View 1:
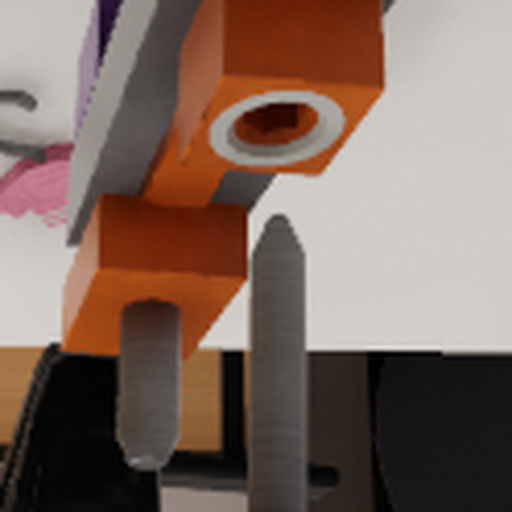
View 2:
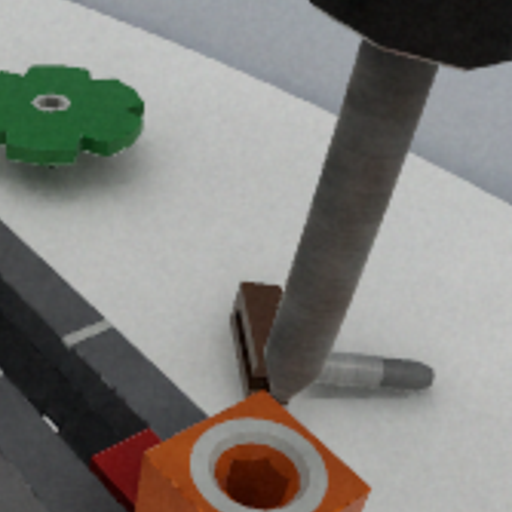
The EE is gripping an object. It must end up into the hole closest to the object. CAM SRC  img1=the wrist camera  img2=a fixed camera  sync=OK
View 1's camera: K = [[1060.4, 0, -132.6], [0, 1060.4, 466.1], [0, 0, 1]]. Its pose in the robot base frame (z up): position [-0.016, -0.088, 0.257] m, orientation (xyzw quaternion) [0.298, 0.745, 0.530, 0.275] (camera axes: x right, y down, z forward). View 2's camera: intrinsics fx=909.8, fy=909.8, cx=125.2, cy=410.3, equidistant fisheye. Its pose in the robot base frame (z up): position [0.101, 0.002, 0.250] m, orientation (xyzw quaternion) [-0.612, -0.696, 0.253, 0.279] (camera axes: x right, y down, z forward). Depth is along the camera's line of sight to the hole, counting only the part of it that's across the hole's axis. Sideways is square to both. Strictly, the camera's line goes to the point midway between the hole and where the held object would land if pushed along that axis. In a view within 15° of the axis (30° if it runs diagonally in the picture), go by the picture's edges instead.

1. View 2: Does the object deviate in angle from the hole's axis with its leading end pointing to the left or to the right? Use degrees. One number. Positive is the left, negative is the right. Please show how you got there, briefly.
Leading end at (281, 394)
30 mm back along its center line: (373, 134)
If it were straight, that would be at (352, 121)
The difference has a component of 22.8 px to the right
At about 12.92 px/mm, that's 22.8 / 12.92 = 1.8 mm
Its tail end leans asin(1.8 / 30) = 3° that way, so its leading end points to the left
Answer: 3
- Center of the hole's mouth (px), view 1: (275, 130)
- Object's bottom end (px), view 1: (277, 215)
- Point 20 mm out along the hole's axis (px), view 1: (278, 283)
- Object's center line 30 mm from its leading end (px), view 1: (276, 468)
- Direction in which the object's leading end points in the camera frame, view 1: [0.09, -0.97, 0.22]
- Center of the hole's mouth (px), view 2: (259, 469)
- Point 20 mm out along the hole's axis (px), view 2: (298, 327)
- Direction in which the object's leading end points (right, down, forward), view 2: [-0.12, 0.65, 0.75]
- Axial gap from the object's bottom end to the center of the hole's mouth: 11.4 mm
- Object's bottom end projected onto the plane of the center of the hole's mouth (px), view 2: (260, 469)
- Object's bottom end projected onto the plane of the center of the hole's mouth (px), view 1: (276, 130)
